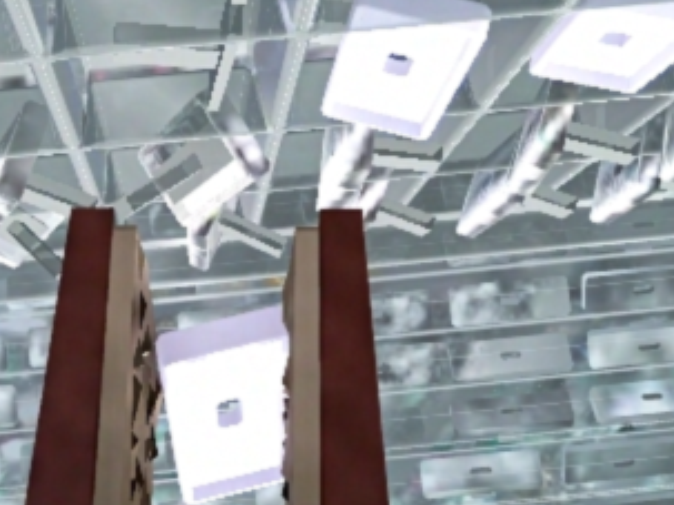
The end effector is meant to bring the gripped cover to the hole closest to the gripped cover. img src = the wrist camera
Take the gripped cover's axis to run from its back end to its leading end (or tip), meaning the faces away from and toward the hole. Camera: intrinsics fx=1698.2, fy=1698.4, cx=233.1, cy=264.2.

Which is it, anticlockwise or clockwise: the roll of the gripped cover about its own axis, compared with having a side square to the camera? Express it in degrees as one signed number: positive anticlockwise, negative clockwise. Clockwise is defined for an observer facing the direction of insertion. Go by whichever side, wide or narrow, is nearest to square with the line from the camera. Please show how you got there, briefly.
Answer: Across its leading end, its midline runs from x=166, y=413 to x=284, y=384
Square to the camera, that would run from x=167, y=415 to x=284, y=382
So it's rolled about 4° clockwise
So: -4
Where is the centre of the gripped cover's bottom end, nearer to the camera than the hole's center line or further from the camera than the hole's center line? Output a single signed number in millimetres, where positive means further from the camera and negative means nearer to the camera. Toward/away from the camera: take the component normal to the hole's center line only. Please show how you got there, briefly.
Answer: Leading end at x=225, y=399, hole at x=173, y=100
Gap along the axis ≈ 29.8 mm
Pushed straight in, it lands at x=196, y=102
Its miss has a component of 4.8 px further from the camera
Scale that way ≈ 2.08 px/mm
Offset = 4.8 / 2.08 = 2.3 mm
So: 2.3
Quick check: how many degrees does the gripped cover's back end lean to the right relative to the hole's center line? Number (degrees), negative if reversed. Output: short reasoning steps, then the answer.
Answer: Leading end at x=225, y=399
10 mm back along its center line: x=251, y=491
If it were straight, that would be at x=236, y=501
The difference has a component of 16.1 px to the right
At about 10.35 px/mm, that's 16.1 / 10.35 = 1.6 mm
Its back end leans asin(1.6 / 10) = 9° that way, so its leading end points to the left
So: 9
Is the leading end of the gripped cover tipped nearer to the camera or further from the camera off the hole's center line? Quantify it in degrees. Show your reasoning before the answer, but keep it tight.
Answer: If it were straight, the gripped cover would be seen about 88° from end-on
It's seen about 66° from end-on
Its back end leans 88 - 66 = 22° nearer to the camera, so its leading end points further from the camera
So: 22 degrees further
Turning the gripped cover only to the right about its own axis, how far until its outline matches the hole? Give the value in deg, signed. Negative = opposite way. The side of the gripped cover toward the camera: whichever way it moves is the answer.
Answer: -1
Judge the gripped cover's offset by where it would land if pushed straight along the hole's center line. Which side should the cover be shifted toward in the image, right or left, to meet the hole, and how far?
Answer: Left, 2.3 mm
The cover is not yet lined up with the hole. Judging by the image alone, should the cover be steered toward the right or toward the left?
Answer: Toward the left
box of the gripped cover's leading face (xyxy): [152, 301, 286, 480]
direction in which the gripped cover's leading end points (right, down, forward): [-0.25, -0.85, 0.47]
